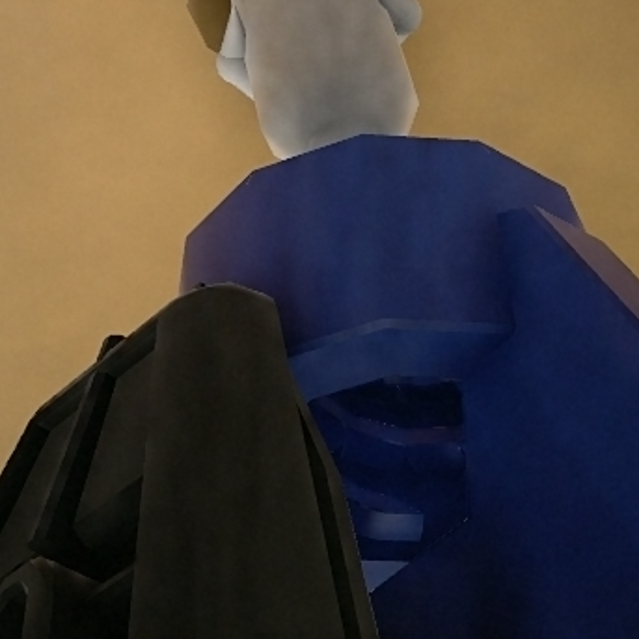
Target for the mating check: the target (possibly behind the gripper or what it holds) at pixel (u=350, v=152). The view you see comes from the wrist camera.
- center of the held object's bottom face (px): (384, 277)

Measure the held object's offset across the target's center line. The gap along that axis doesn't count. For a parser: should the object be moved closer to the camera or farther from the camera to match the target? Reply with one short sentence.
It should be moved farther from the camera.
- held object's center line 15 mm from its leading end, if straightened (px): (452, 521)

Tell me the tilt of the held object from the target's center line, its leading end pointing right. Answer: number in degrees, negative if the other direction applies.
+7

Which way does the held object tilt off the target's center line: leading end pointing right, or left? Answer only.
right
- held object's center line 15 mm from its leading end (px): (412, 522)
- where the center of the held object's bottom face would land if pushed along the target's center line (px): (340, 116)
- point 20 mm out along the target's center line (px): (428, 434)

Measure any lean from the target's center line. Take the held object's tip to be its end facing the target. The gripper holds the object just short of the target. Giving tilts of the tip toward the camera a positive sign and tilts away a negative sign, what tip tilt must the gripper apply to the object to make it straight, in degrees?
+2°

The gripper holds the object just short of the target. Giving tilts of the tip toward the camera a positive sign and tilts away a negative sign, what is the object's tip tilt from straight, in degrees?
-2°
